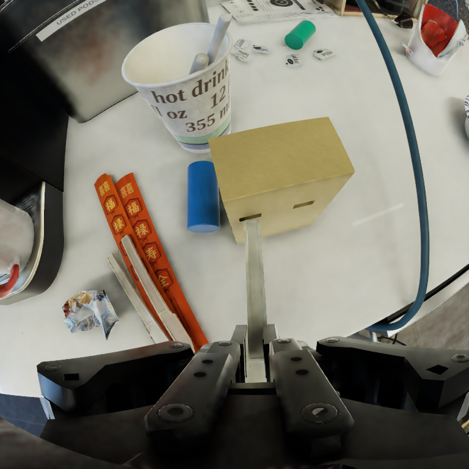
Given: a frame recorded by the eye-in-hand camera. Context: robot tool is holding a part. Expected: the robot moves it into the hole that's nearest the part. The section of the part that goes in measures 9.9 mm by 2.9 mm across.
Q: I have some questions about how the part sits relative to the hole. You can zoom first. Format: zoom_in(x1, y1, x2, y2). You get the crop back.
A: zoom_in(200, 180, 300, 280)
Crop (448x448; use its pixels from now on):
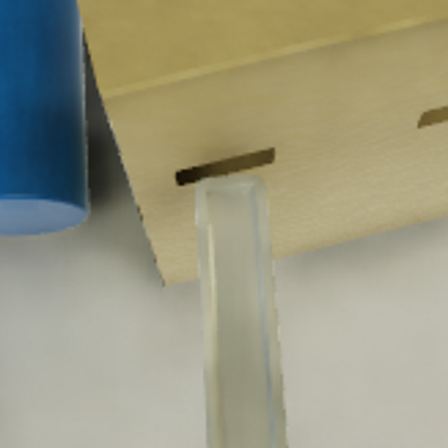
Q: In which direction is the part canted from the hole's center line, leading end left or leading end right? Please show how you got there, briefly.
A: Leading end at (229, 178)
30 mm back along its center line: (244, 402)
If it were straight, that would be at (287, 395)
The difference has a component of 43.1 px left
At about 7.79 px/mm, that's 43.1 / 7.79 = 5.5 mm
Its back end leans asin(5.5 / 30) = 11° that way, so its leading end points right
So: Right
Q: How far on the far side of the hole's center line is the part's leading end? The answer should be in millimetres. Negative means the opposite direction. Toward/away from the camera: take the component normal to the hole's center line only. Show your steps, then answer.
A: Leading end at (229, 178), hole at (225, 167)
Gap along the axis ≈ 3.1 mm
Pushed straight in, it lands at (224, 157)
Its miss has a component of 10.2 px to the near side
Scale that way ≈ 2.13 px/mm
Offset = 10.2 / 2.13 = 4.8 mm
So: -4.8
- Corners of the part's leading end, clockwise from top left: (193, 178), (265, 173), (265, 179), (195, 184)
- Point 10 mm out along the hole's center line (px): (243, 234)
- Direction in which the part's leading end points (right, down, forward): [-0.05, -0.97, 0.23]
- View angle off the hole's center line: 73°
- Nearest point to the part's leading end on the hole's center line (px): (231, 188)
